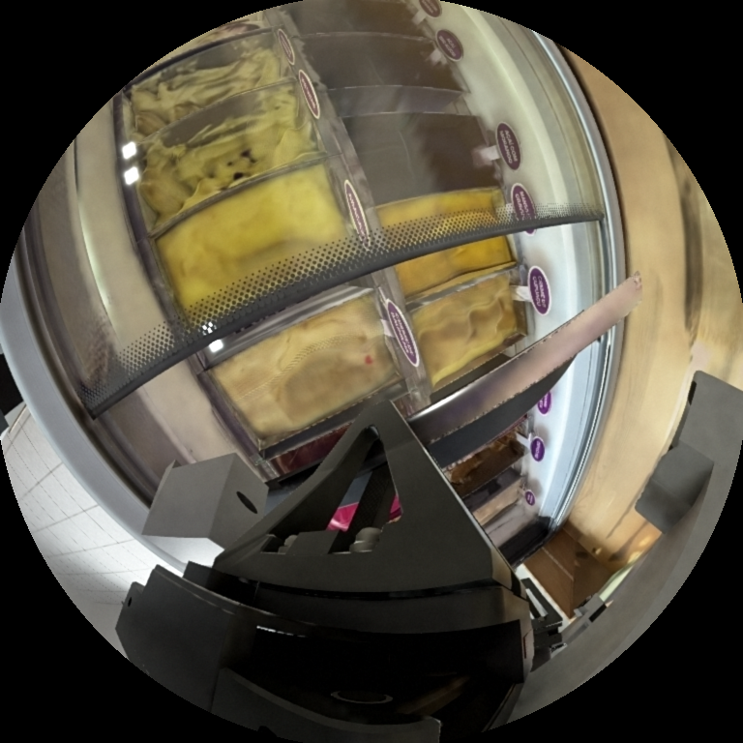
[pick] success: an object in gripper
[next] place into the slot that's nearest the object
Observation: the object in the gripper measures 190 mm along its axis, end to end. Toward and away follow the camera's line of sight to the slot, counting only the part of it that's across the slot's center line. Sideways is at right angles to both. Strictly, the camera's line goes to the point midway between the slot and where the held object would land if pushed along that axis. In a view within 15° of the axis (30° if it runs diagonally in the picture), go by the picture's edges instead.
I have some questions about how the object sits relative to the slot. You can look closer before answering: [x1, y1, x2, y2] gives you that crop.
[170, 340, 460, 630]
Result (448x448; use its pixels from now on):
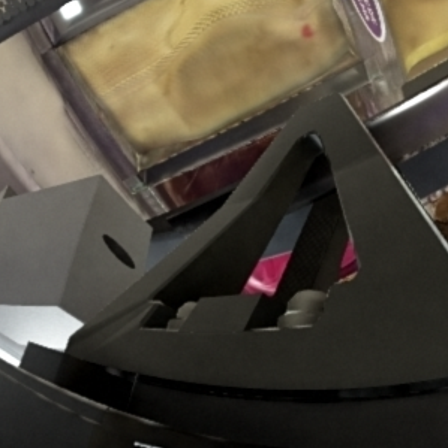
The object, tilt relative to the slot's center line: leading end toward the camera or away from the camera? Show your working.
If it were straight, the object would be seen about 61° from end-on
It's seen about 50° from end-on
Its tail end leans 61 - 50 = 11° toward the camera, so its leading end points away from the camera
=> away
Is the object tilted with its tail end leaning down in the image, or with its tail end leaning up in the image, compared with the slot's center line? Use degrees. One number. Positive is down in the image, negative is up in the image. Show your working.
Leading end at (185, 233)
50 mm back along its center line: (328, 171)
If it were straight, that would be at (345, 191)
The difference has a component of 23.0 px up in the image
At about 3.74 px/mm, that's 23.0 / 3.74 = 6.1 mm
Its tail end leans asin(6.1 / 50) = 7° that way, so its leading end points down in the image
=> -7
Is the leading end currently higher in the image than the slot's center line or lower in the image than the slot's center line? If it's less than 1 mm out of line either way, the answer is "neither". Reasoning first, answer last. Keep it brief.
Leading end at (185, 233), slot at (119, 252)
Gap along the axis ≈ 29.1 mm
Pushed straight in, it lands at (113, 246)
Its miss has a component of 6.7 px up in the image
Scale that way ≈ 2.93 px/mm
Offset = 6.7 / 2.93 = 2.3 mm
=> higher
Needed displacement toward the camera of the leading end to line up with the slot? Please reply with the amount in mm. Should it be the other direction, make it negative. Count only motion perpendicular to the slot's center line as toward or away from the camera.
-2.6
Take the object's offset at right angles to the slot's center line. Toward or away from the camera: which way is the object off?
Toward the camera
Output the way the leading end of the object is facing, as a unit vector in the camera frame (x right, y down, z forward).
[-0.84, 0.49, 0.21]
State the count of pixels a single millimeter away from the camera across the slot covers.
1.8
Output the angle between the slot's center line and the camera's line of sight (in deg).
51°
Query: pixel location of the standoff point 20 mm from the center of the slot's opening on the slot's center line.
(167, 244)
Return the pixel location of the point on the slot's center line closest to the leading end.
(191, 239)
